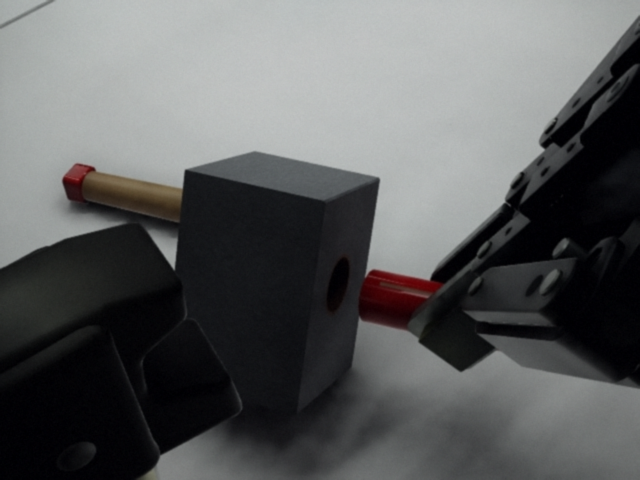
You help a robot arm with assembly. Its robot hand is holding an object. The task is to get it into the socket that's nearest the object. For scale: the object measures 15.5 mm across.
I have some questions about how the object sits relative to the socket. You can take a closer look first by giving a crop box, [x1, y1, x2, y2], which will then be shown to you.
[290, 230, 420, 360]
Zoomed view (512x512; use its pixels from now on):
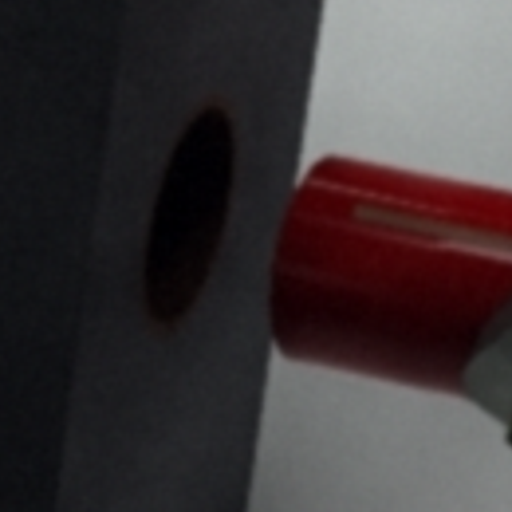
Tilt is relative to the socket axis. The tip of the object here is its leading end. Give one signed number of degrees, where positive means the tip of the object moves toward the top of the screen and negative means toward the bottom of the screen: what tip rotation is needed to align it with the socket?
2
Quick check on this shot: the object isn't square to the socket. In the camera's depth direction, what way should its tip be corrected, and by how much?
Toward the camera, 3°
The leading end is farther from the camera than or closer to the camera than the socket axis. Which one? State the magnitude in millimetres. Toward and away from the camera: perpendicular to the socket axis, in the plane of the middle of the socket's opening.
farther, 8.2 mm
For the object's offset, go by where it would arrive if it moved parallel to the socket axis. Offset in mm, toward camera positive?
-8.2 mm
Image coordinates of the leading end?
(309, 257)
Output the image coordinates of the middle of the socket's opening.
(190, 215)
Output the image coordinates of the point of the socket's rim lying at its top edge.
(217, 105)
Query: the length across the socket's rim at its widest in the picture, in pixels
225 px
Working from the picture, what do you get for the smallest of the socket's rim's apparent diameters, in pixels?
71 px
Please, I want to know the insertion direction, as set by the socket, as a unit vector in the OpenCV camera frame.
[-0.92, -0.22, 0.34]
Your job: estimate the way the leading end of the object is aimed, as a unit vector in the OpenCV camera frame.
[-0.90, -0.18, 0.39]
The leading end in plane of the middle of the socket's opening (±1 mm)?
no
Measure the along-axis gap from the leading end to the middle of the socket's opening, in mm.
7.0 mm
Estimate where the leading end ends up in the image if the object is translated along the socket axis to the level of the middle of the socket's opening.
(221, 235)
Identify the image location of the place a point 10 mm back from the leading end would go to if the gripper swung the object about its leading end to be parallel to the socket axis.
(438, 290)
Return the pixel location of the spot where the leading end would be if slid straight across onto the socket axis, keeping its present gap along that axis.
(280, 238)
